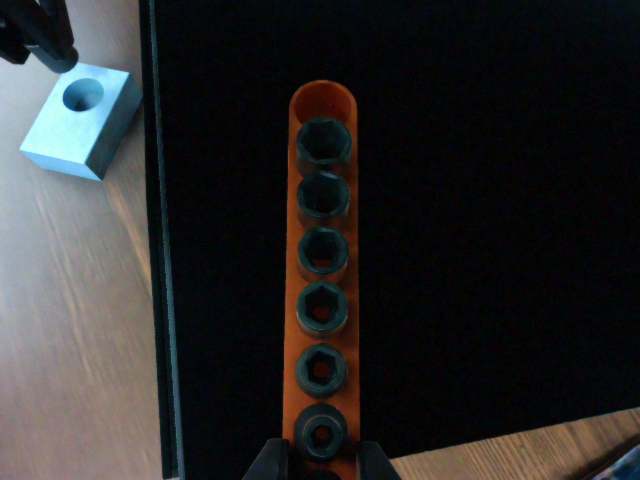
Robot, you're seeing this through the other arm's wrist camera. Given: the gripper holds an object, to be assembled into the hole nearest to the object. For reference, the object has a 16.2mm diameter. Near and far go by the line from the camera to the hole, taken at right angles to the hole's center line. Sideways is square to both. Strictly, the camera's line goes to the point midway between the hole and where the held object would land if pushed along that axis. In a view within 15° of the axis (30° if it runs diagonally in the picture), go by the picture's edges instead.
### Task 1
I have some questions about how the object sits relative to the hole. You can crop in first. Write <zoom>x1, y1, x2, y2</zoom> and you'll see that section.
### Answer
<zoom>0, 40, 110, 150</zoom>
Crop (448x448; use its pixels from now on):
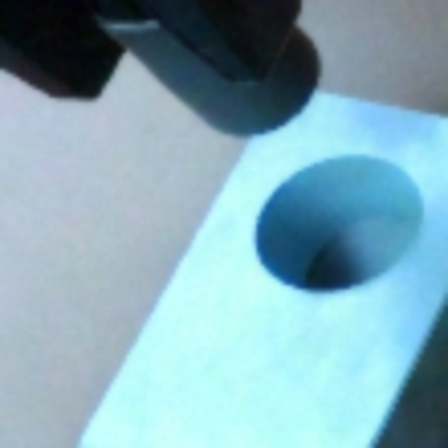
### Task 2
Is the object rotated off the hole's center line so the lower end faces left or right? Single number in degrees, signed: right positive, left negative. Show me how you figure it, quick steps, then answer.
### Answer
Lower end at (260, 82)
10 mm back along its center line: (202, 25)
If it were straight, that would be at (211, 18)
The difference has a component of 11.2 px left
At about 8.96 px/mm, that's 11.2 / 8.96 = 1.2 mm
Its rear end leans asin(1.2 / 10) = 7° that way, so its lower end points right
Final answer: 7
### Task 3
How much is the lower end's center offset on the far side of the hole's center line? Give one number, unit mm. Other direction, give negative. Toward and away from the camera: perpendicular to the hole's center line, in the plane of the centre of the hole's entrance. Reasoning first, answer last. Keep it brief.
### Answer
Lower end at (260, 82), hole at (339, 222)
Gap along the axis ≈ 17.8 mm
Pushed straight in, it lands at (337, 183)
Its miss has a component of 34.7 px away from the camera
Scale that way ≈ 6.09 px/mm
Offset = 34.7 / 6.09 = 5.7 mm
Final answer: 5.7
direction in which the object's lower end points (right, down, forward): [0.10, 0.26, 0.96]
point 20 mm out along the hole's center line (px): (250, 110)
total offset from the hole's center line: 6.4 mm
